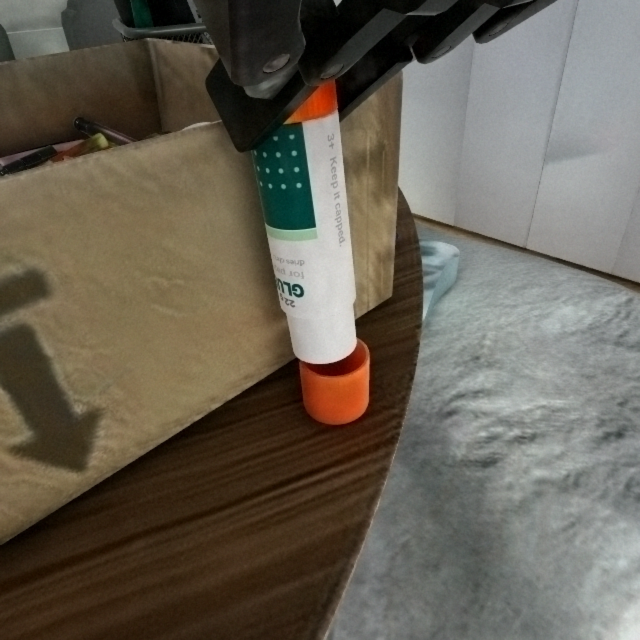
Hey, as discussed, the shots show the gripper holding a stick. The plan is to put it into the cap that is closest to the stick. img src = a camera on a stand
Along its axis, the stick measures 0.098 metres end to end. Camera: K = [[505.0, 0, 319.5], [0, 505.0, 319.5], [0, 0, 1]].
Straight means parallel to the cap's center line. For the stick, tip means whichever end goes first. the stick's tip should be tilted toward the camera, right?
no
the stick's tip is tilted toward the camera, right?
yes
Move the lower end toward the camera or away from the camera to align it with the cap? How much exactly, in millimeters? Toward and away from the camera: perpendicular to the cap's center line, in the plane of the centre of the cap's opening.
0.3 mm toward
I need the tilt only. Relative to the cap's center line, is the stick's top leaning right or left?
left
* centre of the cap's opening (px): (333, 354)
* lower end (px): (324, 344)
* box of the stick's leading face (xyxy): [293, 327, 356, 363]
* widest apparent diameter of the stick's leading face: 64 px
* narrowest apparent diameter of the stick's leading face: 36 px
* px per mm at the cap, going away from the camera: 1.7
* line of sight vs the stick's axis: 56°
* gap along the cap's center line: 4.5 mm
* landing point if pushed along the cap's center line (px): (325, 354)
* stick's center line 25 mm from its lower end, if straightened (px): (321, 287)
